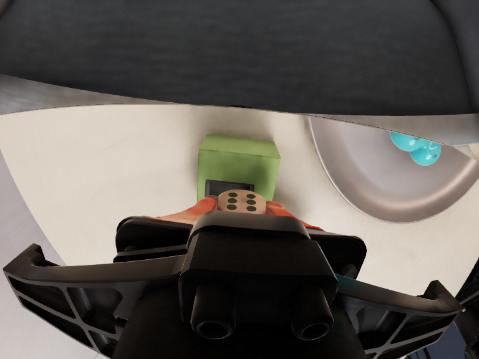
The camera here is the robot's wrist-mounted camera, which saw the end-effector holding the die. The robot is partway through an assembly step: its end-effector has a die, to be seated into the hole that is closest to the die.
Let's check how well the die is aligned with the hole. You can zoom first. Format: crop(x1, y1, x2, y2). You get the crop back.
crop(190, 130, 320, 260)
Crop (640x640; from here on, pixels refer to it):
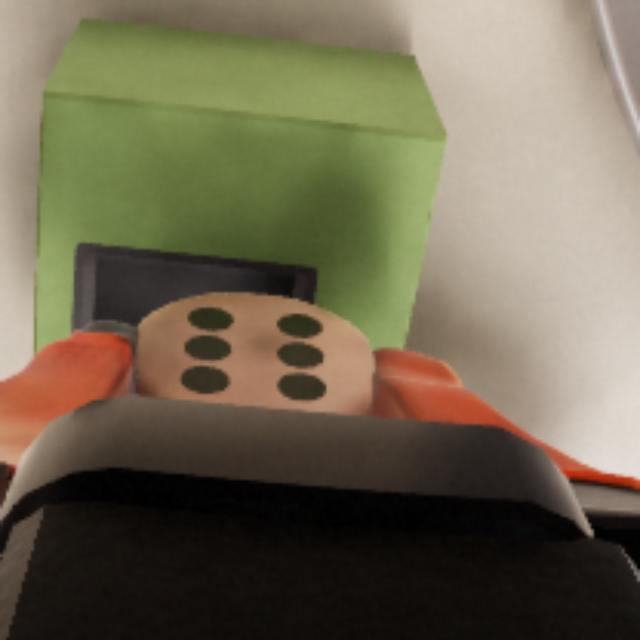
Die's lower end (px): (247, 386)
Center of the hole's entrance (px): (186, 361)
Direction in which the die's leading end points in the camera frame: [0.02, -0.46, 0.89]
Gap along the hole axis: 11 mm
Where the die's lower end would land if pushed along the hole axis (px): (247, 343)

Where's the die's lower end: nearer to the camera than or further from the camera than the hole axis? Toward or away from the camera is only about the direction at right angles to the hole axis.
Nearer

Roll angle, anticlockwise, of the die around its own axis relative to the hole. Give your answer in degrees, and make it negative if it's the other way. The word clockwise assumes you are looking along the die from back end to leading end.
2

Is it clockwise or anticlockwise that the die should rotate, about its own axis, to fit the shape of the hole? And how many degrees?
Clockwise, 2°

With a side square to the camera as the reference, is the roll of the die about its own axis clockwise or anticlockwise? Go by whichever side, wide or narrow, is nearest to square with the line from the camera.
Clockwise

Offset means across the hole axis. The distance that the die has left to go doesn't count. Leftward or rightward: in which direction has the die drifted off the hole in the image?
Rightward

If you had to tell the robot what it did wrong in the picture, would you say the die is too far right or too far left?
I'd say it's too far right.
